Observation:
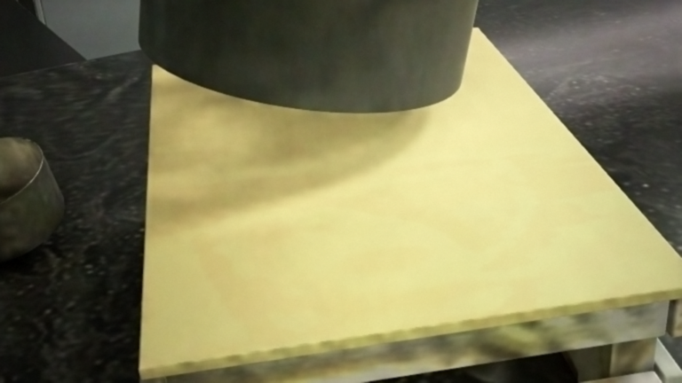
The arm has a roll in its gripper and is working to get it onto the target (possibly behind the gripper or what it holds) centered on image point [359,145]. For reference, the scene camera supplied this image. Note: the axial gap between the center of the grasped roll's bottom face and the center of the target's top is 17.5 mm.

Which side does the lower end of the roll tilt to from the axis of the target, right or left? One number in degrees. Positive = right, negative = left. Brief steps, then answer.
Lower end at [302, 53]
10 mm back along its center line: [307, 18]
If it were straight, that would be at [299, 18]
The difference has a component of 7.8 px right
At about 3.71 px/mm, that's 7.8 / 3.71 = 2.1 mm
Its top leans asin(2.1 / 10) = 12° that way, so its lower end points left
=> -12
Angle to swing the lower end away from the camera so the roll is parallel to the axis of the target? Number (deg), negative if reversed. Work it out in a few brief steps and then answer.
If it were straight, the roll would be seen about 69° from end-on
It's seen about 73° from end-on
Its top leans 73 - 69 = 4° away from the camera, so its lower end points toward the camera
=> 4
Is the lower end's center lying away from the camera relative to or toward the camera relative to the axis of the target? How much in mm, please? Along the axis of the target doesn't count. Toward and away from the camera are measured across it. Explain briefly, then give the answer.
Lower end at [302, 53], target at [359, 145]
Gap along the axis ≈ 17.5 mm
Pushed straight on, it lands at [307, 111]
Its miss has a component of 38.1 px away from the camera
Scale that way ≈ 1.59 px/mm
Offset = 38.1 / 1.59 = 24.0 mm
=> 24.0 mm away
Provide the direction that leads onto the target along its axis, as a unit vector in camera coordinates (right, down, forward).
[0.07, 0.87, 0.49]
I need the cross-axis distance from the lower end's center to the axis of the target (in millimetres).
27.4
